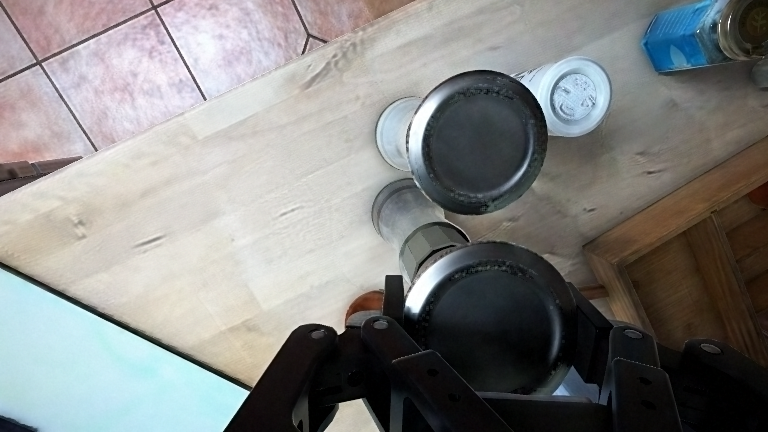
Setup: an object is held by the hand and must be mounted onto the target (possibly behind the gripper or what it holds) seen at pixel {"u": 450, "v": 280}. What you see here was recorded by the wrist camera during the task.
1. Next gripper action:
Tilt the object's tail end 5.8° right and 11.7° down in the image, pivoting on its leading end. Then guide it straight on.
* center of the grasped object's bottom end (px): x=459, y=294
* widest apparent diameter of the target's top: 79 px
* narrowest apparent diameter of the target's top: 71 px
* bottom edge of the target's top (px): x=449, y=316
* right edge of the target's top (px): x=489, y=278
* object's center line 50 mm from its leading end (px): x=484, y=324
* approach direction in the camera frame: [-0.09, -0.23, 0.97]
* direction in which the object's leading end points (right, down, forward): [0.01, -0.03, 1.00]
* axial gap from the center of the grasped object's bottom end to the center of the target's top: 17.2 mm
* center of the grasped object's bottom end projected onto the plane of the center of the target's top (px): x=451, y=281
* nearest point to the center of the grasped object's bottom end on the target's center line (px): x=459, y=293
